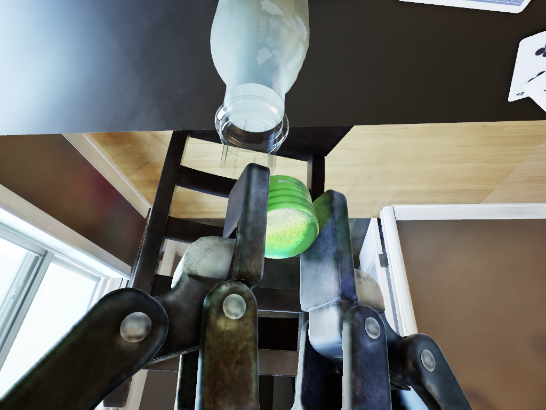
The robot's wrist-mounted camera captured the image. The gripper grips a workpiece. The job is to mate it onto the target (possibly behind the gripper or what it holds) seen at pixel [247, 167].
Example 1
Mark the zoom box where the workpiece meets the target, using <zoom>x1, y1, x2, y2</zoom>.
<zoom>170, 110, 360, 300</zoom>
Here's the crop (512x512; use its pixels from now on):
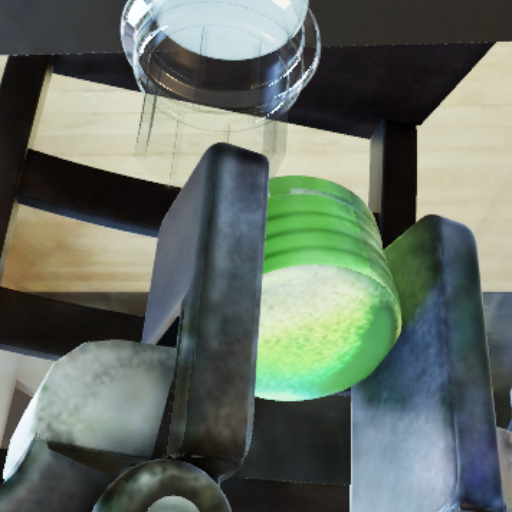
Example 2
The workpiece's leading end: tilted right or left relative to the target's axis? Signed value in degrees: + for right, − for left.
-7
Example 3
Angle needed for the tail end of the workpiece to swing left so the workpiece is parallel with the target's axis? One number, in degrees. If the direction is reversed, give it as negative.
7
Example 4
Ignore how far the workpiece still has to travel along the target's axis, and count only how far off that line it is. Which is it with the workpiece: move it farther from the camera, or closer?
Move it closer to the camera, 9.4 mm.
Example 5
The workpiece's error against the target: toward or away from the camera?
Away
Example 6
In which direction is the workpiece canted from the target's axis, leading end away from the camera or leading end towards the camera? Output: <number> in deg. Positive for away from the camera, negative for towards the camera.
18
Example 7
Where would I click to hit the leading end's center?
x=286, y=247
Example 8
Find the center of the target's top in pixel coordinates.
x=209, y=156
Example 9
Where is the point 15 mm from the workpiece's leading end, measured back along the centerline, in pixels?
x=300, y=326
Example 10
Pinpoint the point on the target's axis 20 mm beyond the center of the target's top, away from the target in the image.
x=194, y=287
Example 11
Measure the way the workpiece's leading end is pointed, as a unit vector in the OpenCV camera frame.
[-0.11, -0.67, 0.74]
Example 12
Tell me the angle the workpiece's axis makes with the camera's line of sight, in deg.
42°
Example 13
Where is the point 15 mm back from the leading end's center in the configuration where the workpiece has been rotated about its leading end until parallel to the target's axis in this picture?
x=282, y=346
